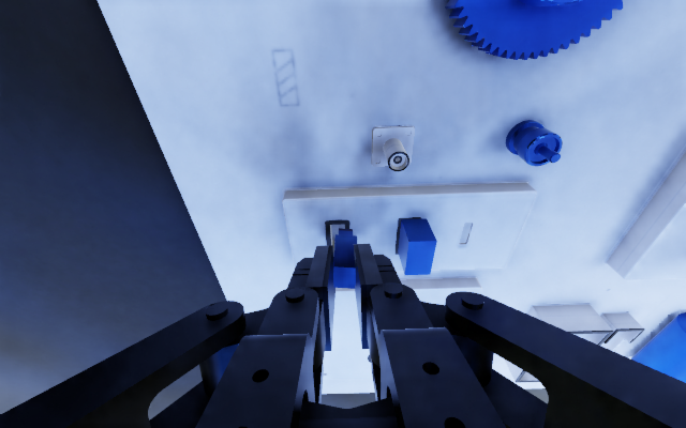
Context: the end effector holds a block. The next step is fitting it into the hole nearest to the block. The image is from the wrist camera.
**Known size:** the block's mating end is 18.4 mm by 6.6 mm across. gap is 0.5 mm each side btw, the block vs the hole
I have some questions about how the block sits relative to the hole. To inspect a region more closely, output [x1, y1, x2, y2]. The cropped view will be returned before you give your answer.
[290, 180, 420, 310]
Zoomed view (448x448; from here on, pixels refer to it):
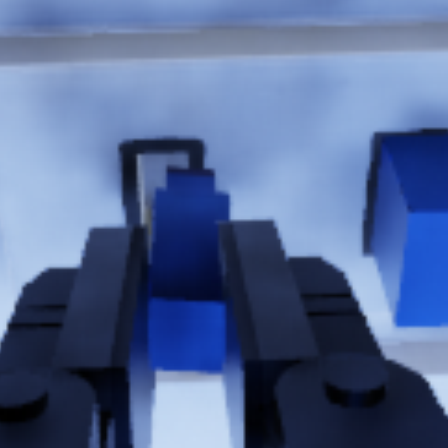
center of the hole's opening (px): (165, 205)
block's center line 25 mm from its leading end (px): (186, 331)
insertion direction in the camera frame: [-0.01, -0.57, 0.82]

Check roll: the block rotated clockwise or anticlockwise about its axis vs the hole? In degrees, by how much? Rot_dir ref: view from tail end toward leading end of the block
clockwise, 6 degrees

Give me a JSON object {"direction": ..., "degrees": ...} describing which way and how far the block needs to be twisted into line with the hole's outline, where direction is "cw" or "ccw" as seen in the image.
{"direction": "ccw", "degrees": 6}
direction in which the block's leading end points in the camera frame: [0.00, -0.38, 0.93]

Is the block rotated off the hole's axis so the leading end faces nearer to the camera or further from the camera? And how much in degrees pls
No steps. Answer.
further, 13 degrees

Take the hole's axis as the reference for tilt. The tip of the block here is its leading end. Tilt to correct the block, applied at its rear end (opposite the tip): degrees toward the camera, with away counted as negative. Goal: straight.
-13°

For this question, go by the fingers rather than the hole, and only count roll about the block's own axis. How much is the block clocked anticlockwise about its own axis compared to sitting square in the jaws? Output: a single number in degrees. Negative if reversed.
-6

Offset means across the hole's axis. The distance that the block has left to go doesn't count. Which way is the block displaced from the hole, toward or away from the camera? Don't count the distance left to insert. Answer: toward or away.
toward

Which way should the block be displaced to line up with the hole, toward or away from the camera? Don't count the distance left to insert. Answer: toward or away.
away
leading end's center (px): (185, 227)
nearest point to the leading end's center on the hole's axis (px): (164, 237)
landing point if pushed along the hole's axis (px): (185, 194)
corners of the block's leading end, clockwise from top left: (166, 166), (214, 169), (204, 284), (158, 282)
